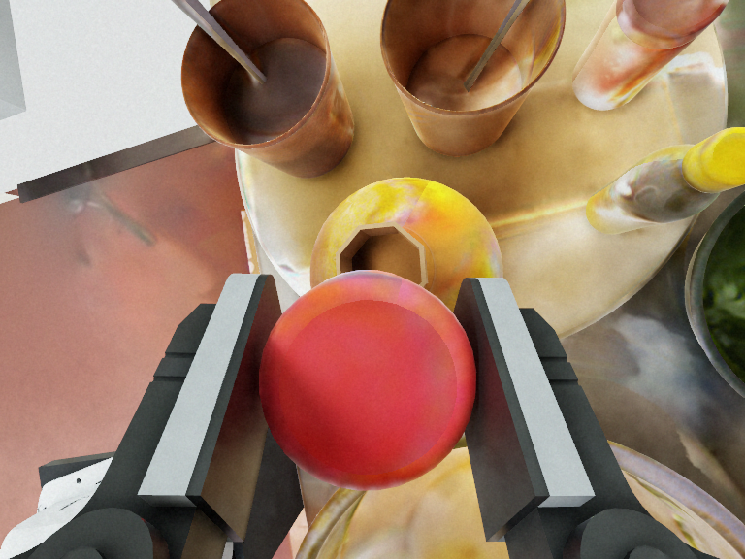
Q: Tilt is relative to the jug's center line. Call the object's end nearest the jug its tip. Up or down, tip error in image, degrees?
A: Up 4°
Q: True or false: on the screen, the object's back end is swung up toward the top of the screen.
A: False
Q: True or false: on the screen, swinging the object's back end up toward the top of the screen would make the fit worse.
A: False
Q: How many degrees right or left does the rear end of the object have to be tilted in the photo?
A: 12° left.
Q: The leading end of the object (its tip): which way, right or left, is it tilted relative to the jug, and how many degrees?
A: Left, 12°
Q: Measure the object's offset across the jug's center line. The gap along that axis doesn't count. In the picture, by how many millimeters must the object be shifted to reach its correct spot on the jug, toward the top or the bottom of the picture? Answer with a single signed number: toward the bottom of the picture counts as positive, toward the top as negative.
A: -20 mm
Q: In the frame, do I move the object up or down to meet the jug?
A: up
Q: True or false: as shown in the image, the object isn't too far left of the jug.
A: True
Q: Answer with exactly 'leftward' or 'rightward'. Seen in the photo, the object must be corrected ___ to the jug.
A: leftward
